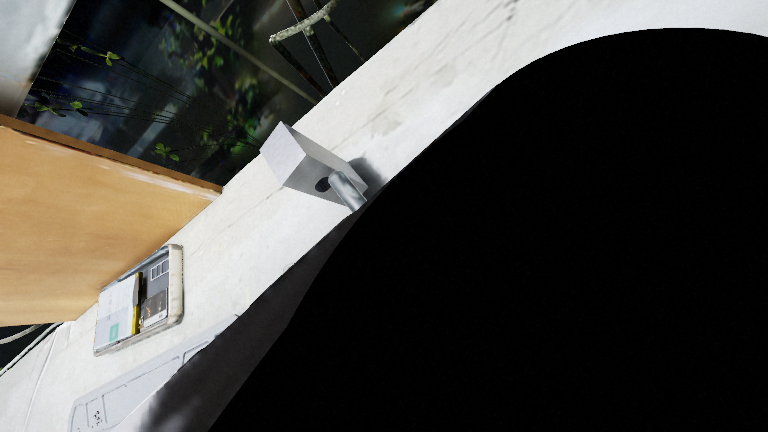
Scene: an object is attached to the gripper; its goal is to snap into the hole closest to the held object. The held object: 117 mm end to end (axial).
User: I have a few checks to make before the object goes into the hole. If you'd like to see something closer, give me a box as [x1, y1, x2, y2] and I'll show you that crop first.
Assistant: [280, 120, 400, 240]
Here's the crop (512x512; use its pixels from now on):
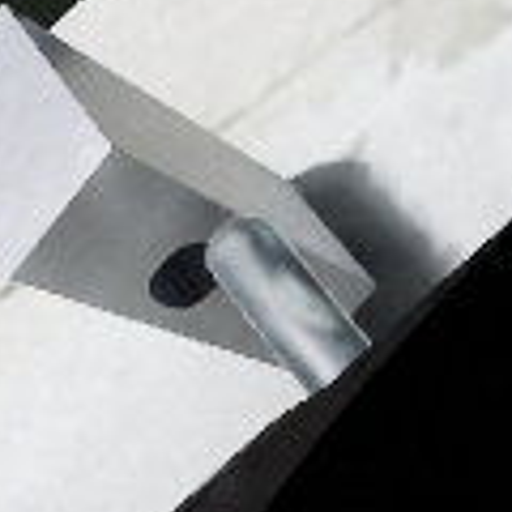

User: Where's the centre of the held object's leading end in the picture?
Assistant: (231, 233)

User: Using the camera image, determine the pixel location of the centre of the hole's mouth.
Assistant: (189, 276)

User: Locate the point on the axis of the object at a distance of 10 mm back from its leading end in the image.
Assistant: (282, 297)

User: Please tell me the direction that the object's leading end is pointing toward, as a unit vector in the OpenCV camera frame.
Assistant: [-0.62, -0.76, 0.20]

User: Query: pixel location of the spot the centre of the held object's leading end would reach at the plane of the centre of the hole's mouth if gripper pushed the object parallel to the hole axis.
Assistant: (209, 205)

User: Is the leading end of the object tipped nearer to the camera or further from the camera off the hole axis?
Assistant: Nearer

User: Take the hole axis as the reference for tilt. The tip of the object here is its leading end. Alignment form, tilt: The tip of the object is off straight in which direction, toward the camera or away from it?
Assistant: The tip is off straight by 14° toward the camera.

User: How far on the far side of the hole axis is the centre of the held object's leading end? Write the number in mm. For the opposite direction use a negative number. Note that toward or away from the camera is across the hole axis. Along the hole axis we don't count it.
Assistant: -8.2

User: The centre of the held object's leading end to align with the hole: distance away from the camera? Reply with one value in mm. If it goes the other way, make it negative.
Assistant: 8.2

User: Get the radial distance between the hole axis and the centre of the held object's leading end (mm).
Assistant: 10.8
